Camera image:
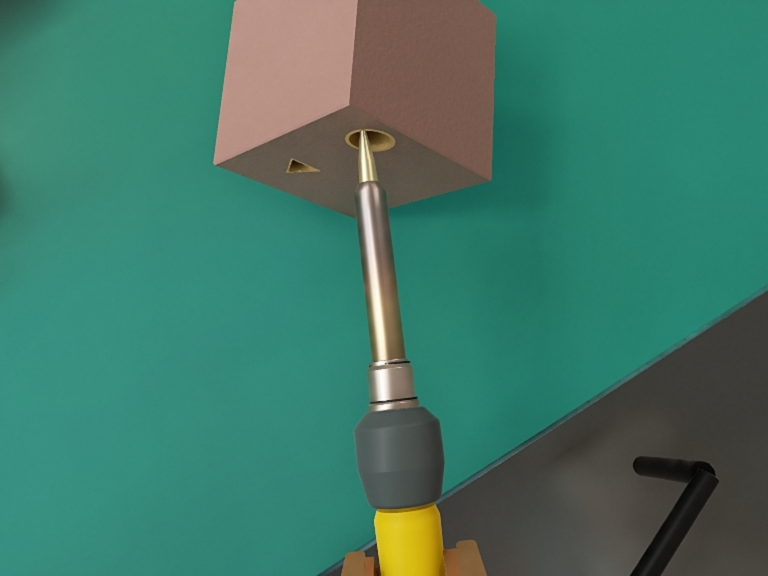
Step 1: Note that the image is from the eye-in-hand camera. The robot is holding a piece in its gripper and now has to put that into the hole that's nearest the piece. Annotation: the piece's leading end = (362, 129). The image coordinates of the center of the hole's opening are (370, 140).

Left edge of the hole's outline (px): (348, 138)
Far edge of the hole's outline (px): (369, 149)

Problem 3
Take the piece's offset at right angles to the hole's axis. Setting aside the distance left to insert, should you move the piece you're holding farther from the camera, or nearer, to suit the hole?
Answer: Farther

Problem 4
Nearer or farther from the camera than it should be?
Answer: nearer
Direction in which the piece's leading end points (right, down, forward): [-0.11, -0.98, 0.15]

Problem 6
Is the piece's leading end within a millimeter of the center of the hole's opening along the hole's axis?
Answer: Yes
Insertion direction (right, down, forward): [0.06, -0.97, 0.22]

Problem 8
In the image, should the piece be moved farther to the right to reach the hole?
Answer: Yes

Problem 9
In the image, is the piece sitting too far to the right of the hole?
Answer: No
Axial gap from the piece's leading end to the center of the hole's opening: 0.7 mm

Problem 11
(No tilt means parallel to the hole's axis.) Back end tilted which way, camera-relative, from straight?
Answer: Away from the camera.

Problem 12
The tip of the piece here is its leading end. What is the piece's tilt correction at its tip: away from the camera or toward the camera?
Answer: The tip needs 3° away from the camera.

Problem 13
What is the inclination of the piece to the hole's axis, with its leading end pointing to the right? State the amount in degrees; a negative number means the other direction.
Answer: -10

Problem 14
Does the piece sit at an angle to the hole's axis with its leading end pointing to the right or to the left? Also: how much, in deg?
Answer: Left, 10 deg
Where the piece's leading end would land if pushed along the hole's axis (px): (362, 126)
